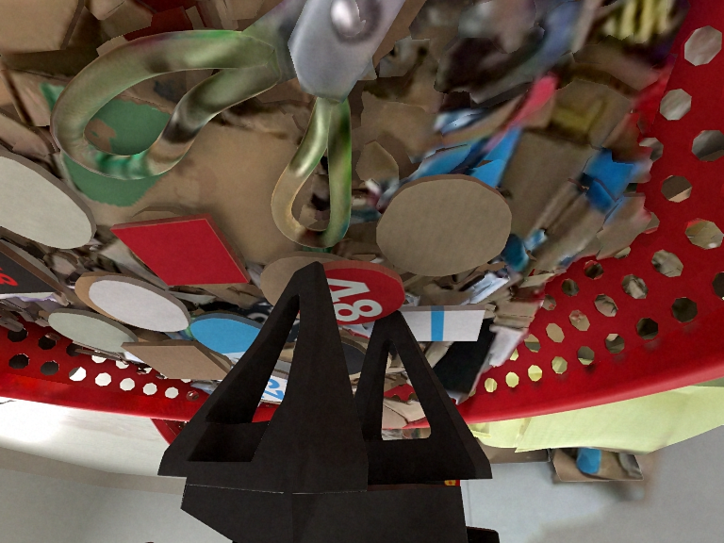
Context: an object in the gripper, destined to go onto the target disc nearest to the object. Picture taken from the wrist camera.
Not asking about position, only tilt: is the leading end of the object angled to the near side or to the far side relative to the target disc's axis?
near side
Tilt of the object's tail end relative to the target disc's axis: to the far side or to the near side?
far side
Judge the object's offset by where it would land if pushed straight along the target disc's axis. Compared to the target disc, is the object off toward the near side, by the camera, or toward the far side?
Toward the near side, 17 mm.
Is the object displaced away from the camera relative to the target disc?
No
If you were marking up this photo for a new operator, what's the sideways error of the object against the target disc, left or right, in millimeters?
Right, 14 mm
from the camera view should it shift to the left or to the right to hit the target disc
to the left
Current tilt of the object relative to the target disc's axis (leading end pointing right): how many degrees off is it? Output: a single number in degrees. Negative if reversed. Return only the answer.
-7
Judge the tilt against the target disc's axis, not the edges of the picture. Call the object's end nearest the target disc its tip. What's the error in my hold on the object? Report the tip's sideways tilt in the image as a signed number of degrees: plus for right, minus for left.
-7°
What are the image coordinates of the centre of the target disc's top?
(317, 294)
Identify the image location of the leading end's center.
(346, 293)
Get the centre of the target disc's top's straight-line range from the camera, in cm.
16.8 cm
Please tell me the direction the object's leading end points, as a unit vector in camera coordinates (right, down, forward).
[-0.02, -0.83, 0.56]
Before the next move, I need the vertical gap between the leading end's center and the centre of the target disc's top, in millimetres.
8 mm
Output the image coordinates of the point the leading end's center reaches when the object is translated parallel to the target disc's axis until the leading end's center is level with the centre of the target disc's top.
(348, 280)
